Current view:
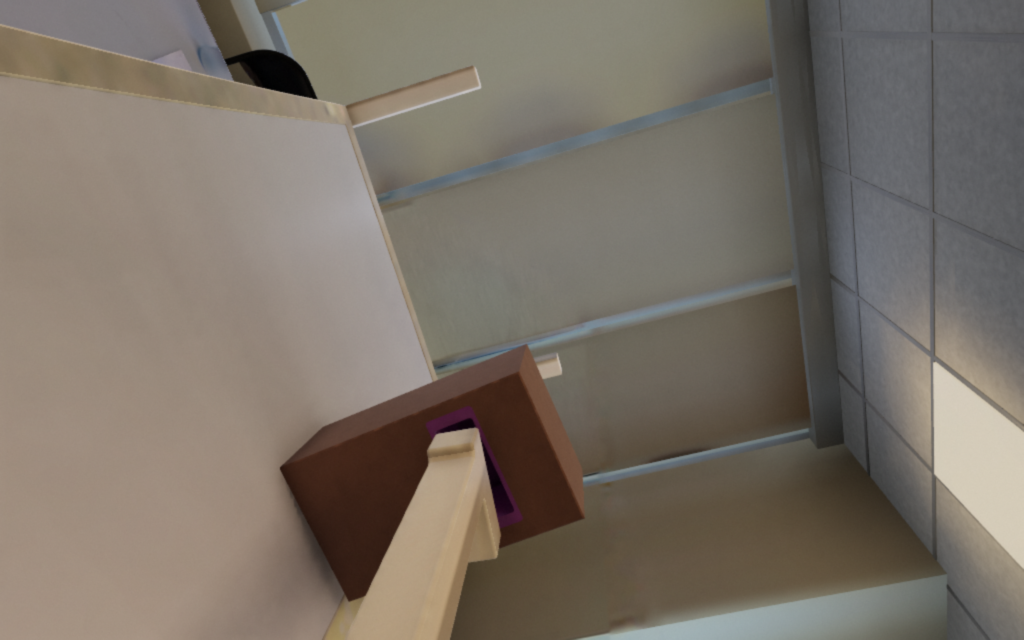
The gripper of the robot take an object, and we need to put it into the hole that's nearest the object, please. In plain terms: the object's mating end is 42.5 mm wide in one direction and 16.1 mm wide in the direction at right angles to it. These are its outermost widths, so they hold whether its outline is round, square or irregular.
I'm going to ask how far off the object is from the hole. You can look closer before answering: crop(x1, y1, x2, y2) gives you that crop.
crop(290, 230, 700, 640)
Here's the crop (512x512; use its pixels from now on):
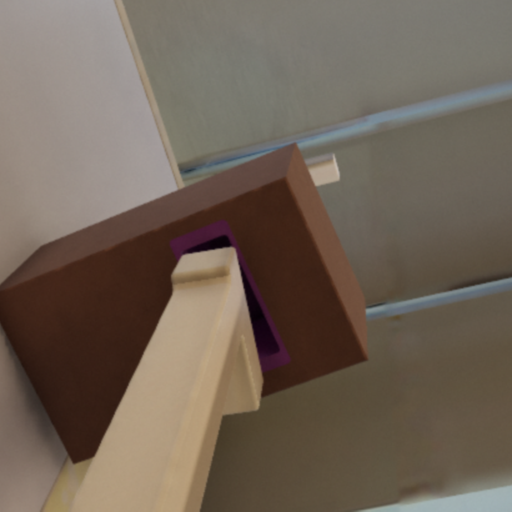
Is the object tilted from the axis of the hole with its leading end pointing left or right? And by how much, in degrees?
1° left
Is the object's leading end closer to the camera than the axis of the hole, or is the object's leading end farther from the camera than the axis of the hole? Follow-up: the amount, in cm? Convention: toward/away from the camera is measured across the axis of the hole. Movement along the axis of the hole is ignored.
0.66 cm closer
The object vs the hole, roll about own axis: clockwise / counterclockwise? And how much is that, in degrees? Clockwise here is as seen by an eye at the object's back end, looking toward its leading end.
13° clockwise
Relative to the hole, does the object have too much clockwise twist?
Yes.
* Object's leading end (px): (223, 318)
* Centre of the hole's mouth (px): (230, 302)
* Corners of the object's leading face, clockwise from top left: (180, 253), (235, 244), (264, 380), (211, 388)
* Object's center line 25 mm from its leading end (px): (209, 361)
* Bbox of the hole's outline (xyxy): [179, 233, 281, 368]
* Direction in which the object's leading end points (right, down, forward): [0.07, -0.19, 0.98]
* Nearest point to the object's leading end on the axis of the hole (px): (218, 338)
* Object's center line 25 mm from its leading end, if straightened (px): (207, 361)
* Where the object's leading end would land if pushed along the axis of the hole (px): (235, 283)
